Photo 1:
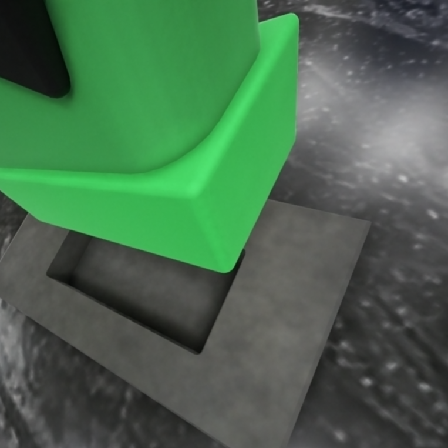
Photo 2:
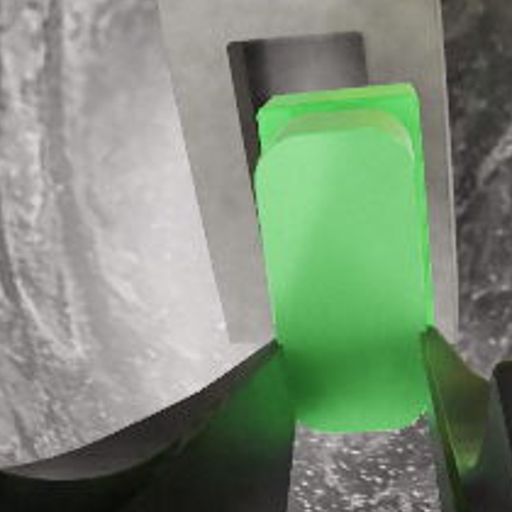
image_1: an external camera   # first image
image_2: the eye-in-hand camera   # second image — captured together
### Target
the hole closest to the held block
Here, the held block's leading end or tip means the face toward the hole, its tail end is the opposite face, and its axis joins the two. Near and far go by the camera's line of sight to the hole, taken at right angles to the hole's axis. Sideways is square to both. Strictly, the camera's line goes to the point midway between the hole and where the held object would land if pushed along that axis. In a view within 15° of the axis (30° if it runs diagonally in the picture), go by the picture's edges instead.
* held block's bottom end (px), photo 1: (137, 188)
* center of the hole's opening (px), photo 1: (132, 263)
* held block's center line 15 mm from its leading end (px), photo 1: (99, 132)
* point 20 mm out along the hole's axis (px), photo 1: (100, 237)
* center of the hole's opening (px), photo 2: (310, 160)
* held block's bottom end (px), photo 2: (355, 227)
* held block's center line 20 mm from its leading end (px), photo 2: (351, 258)
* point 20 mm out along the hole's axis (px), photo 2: (294, 196)
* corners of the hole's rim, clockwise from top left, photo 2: (225, 42), (362, 30), (387, 268), (267, 270)
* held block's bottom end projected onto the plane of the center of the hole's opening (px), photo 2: (367, 181)
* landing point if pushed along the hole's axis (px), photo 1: (166, 233)
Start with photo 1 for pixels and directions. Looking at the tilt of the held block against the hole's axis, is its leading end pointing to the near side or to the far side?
near side
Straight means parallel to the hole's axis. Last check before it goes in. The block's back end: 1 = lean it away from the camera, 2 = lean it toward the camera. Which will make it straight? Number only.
2
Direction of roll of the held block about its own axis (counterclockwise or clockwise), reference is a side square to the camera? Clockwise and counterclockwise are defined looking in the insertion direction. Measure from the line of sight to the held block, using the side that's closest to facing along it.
counterclockwise
